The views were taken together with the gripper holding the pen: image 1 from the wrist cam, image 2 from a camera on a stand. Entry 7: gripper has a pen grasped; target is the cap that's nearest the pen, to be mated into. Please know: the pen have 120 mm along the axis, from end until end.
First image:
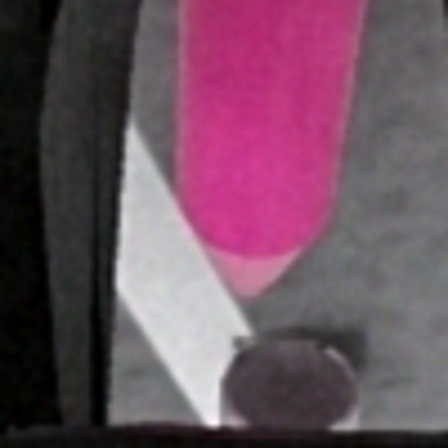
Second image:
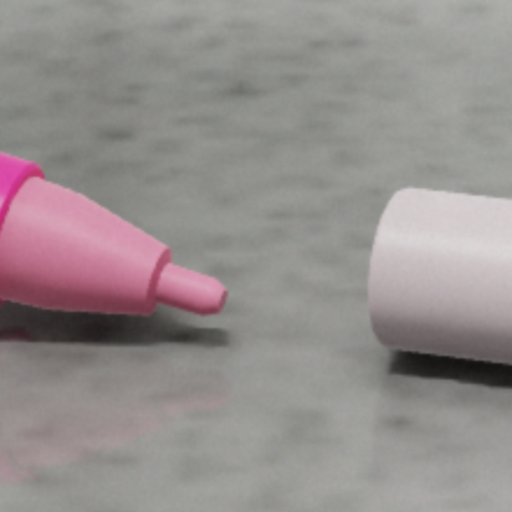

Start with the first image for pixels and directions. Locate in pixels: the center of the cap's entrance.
(290, 389)
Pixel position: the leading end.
(246, 286)
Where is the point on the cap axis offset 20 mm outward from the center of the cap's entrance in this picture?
(298, 291)
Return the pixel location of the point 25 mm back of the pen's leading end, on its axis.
(255, 183)
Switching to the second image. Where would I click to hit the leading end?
(222, 301)
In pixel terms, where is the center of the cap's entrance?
(396, 267)
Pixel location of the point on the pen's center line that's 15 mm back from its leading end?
(85, 258)
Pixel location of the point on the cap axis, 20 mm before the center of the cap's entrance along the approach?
(210, 245)
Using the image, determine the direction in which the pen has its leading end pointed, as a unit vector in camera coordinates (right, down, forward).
[0.91, 0.30, -0.27]
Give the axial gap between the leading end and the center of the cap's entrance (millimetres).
16.9
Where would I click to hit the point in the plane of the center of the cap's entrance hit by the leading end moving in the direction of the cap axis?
(380, 321)
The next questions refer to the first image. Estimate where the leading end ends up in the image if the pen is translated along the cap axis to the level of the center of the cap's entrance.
(242, 368)
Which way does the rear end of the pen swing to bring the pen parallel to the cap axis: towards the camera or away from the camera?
away
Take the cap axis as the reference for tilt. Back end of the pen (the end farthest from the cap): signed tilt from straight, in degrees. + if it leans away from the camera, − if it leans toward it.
-12°
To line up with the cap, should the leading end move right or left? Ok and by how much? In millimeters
5.6 mm right
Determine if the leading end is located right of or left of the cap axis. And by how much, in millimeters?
5.6 mm left
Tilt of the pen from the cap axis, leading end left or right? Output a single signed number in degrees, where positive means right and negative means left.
-1
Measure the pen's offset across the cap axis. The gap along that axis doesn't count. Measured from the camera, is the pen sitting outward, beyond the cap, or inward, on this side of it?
Outward
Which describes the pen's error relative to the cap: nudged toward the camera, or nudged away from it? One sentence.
It's nudged away from the camera.
